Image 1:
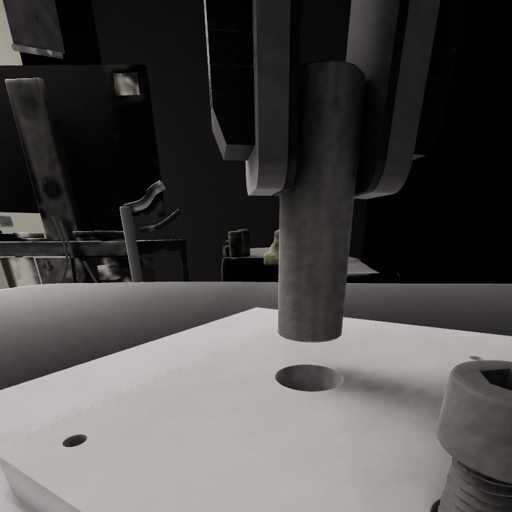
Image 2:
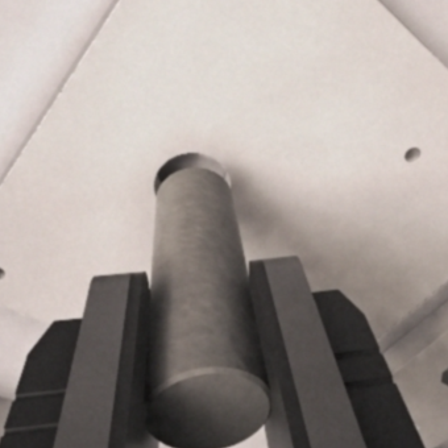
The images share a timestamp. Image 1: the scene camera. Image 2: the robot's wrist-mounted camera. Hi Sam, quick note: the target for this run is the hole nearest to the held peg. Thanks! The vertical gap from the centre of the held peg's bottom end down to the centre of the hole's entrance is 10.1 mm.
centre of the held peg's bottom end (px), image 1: (309, 334)
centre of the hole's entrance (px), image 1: (309, 376)
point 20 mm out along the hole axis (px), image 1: (312, 295)
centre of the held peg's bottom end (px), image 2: (194, 200)
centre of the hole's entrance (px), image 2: (192, 187)
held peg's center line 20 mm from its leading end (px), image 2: (198, 261)
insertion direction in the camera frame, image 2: [-0.13, -0.53, 0.84]
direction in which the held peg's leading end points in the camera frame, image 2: [-0.14, -0.51, 0.85]
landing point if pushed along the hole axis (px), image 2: (193, 175)
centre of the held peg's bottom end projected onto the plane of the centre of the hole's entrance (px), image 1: (307, 371)
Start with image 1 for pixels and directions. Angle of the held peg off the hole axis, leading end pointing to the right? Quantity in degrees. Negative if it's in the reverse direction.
-0.6
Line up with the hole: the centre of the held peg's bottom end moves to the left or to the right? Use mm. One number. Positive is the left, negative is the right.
-0.4
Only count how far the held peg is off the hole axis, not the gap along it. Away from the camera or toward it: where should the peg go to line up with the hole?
Toward it
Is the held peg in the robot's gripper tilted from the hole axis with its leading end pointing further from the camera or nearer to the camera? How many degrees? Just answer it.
nearer, 1.3°
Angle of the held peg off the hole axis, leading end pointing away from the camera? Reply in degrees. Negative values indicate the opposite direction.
-1.3
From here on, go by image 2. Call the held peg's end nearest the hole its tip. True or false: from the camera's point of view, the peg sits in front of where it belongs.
True
